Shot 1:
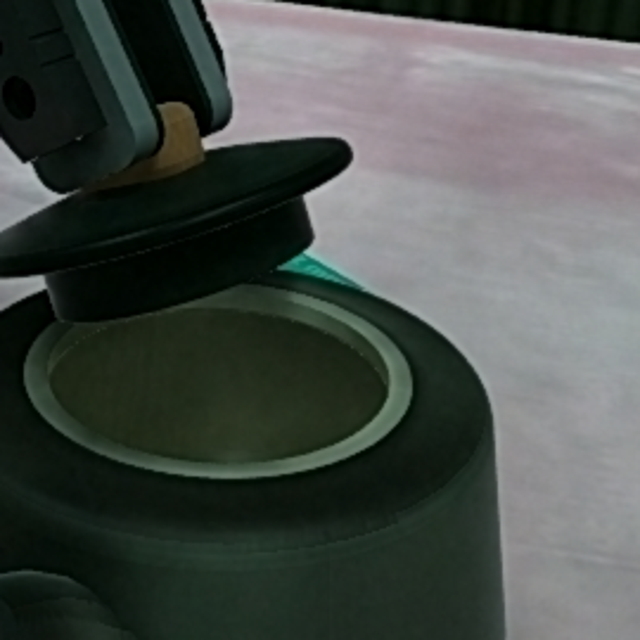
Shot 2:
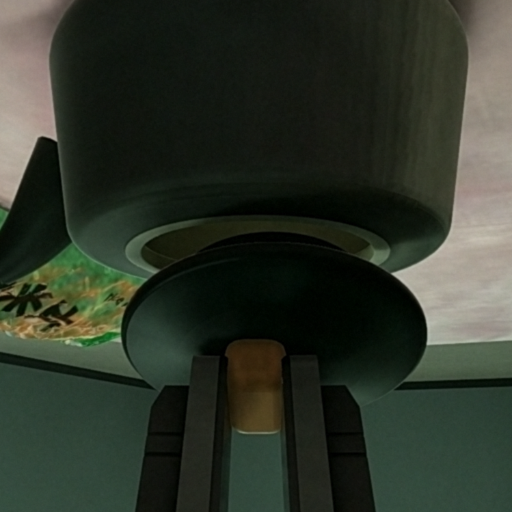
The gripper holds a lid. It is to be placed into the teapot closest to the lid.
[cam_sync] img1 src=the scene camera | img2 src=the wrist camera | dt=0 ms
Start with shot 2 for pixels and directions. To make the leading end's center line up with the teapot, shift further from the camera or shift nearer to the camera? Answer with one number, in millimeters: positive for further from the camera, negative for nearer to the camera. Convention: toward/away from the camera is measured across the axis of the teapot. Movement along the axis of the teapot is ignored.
9.9
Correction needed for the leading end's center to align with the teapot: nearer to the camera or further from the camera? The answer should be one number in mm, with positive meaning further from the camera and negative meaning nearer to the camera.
9.9
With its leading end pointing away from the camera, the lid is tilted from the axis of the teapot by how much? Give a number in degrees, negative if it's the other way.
24
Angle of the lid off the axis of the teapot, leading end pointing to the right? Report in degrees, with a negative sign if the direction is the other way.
0
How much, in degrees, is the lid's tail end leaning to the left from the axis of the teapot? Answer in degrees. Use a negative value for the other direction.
0
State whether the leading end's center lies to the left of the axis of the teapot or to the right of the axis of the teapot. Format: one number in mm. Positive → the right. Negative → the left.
3.3
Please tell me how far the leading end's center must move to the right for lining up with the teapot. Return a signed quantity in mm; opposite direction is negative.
-3.3
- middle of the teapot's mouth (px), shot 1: (221, 367)
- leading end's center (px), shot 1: (186, 274)
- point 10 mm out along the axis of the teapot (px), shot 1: (224, 309)
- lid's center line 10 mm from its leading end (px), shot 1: (168, 214)
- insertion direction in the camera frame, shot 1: [-0.09, 0.93, 0.37]
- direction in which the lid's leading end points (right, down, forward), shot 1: [0.27, 0.95, 0.15]
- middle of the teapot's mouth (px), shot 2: (256, 257)
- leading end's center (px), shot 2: (271, 296)
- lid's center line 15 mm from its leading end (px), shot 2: (272, 357)
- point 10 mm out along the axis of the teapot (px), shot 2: (256, 300)
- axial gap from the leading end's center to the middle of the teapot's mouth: 11.4 mm
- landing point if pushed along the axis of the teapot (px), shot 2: (271, 244)
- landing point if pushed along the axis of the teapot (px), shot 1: (183, 338)
